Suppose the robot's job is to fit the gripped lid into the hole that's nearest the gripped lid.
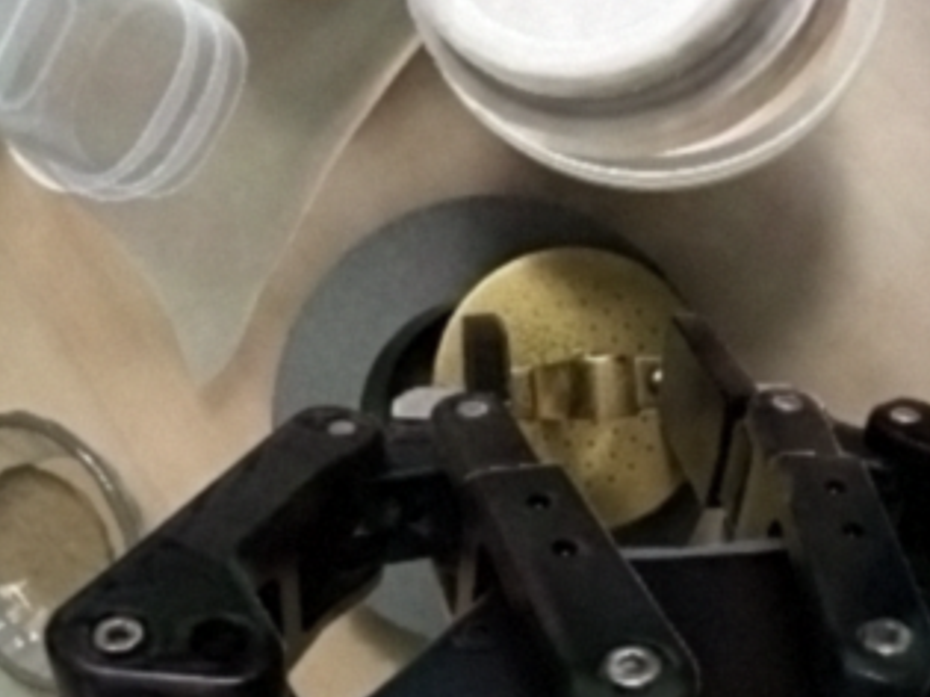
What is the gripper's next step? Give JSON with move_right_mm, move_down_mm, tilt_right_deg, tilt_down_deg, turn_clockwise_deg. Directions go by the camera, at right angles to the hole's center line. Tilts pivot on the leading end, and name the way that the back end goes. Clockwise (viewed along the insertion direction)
{"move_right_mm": -24.3, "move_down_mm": 9.6, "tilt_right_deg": -19, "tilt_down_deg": 8, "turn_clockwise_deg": 0}
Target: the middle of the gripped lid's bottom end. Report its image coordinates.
(575,391)
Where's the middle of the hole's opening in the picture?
(480,428)
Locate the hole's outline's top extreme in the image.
(480,296)
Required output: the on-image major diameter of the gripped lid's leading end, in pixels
285
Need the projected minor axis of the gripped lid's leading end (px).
277
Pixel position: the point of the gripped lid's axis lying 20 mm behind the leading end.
(596,381)
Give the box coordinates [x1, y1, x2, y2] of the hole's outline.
[359, 297, 610, 554]
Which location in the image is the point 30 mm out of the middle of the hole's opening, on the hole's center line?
(441,443)
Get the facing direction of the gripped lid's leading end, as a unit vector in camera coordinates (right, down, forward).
[0.04, 0.30, 0.95]
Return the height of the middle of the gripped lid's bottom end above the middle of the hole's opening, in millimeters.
16.1
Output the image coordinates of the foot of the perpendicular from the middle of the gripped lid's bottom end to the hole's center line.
(461,436)
